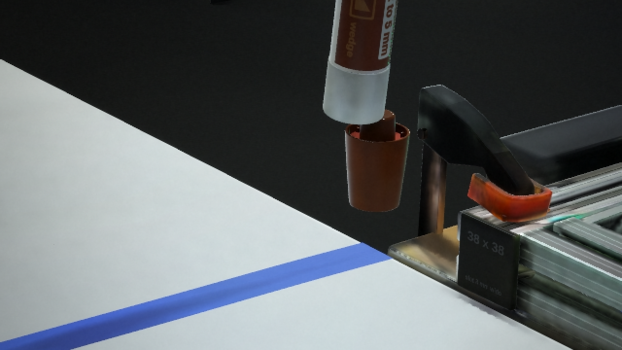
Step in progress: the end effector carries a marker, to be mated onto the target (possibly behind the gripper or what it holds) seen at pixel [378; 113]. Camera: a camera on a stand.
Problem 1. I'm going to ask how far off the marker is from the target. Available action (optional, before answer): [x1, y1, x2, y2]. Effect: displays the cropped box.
[250, 0, 430, 180]
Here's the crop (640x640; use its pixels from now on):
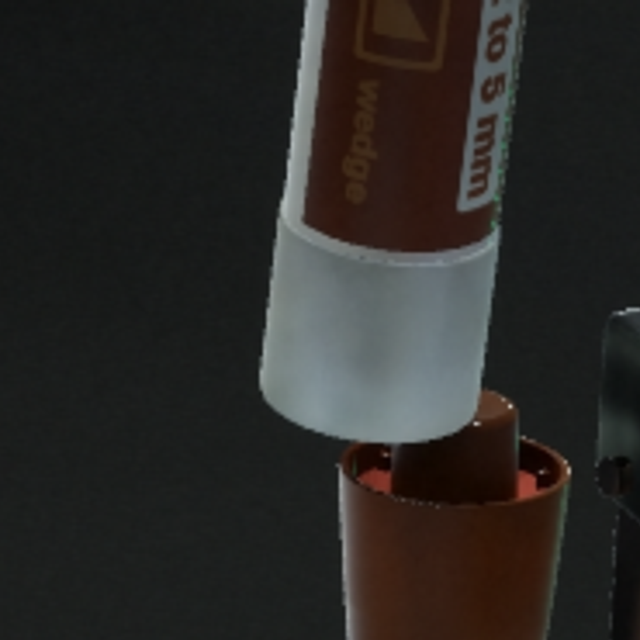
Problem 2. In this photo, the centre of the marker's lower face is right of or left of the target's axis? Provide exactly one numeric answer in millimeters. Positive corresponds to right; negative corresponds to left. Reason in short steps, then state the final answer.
Bottom at (368, 396), target at (457, 403)
Gap along the axis ≈ 1.1 mm
Pushed straight on, it lands at (367, 409)
Its miss has a component of 89.7 px left
Scale that way ≈ 12.3 px/mm
Offset = 89.7 / 12.3 = 7.3 mm
Final answer: -7.3
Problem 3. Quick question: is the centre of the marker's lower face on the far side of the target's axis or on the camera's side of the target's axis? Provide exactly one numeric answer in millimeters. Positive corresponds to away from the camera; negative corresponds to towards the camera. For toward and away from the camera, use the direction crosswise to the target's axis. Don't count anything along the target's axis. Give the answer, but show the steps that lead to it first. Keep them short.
Bottom at (368, 396), target at (457, 403)
Gap along the axis ≈ 1.1 mm
Pushed straight on, it lands at (367, 409)
Its miss has a component of 10.3 px towards the camera
Scale that way ≈ 4.11 px/mm
Offset = 10.3 / 4.11 = 2.5 mm
Final answer: -2.5
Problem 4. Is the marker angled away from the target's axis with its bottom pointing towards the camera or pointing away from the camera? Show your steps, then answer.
If it were straight, the marker would be seen about 71° from end-on
It's seen about 65° from end-on
Its upper end leans 71 - 65 = 6° towards the camera, so its bottom points away from the camera
Final answer: Away
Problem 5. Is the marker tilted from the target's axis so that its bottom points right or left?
Left
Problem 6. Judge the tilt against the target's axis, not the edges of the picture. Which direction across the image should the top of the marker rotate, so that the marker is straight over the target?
Left
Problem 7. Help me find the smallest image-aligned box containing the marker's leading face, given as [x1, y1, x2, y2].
[259, 349, 477, 445]
